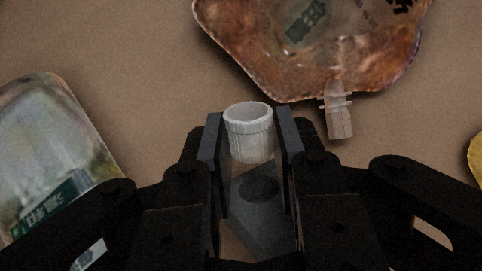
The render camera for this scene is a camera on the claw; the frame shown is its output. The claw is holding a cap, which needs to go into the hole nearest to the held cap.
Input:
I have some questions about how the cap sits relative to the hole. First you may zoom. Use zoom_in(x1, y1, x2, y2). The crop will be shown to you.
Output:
zoom_in(200, 80, 360, 240)
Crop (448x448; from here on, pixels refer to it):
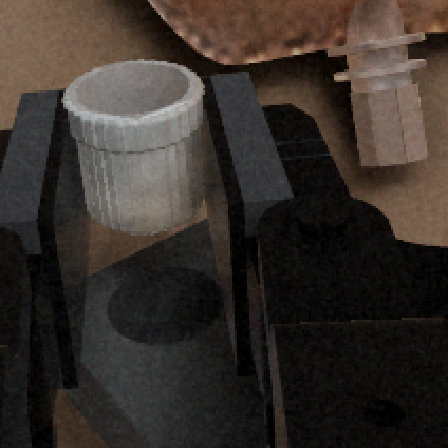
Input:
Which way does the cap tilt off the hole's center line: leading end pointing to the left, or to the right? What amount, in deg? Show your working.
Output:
Leading end at (145, 205)
10 mm back along its center line: (138, 141)
If it were straight, that would be at (133, 143)
The difference has a component of 5.3 px to the right
At about 7.65 px/mm, that's 5.3 / 7.65 = 0.7 mm
Its rear end leans asin(0.7 / 10) = 4° that way, so its leading end points to the left
Answer: Left, 4°
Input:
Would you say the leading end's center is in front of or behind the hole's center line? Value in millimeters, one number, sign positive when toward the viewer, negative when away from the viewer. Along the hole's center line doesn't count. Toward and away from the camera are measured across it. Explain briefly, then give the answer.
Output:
Leading end at (145, 205), hole at (164, 303)
Gap along the axis ≈ 18.9 mm
Pushed straight in, it lands at (165, 311)
Its miss has a component of 7.7 px toward the viewer
Scale that way ≈ 4.39 px/mm
Offset = 7.7 / 4.39 = 1.8 mm
Answer: 1.8
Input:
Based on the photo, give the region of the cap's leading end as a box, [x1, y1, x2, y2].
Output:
[87, 174, 204, 240]
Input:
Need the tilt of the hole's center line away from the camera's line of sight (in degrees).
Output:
51°
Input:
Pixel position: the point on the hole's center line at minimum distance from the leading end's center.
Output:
(144, 198)
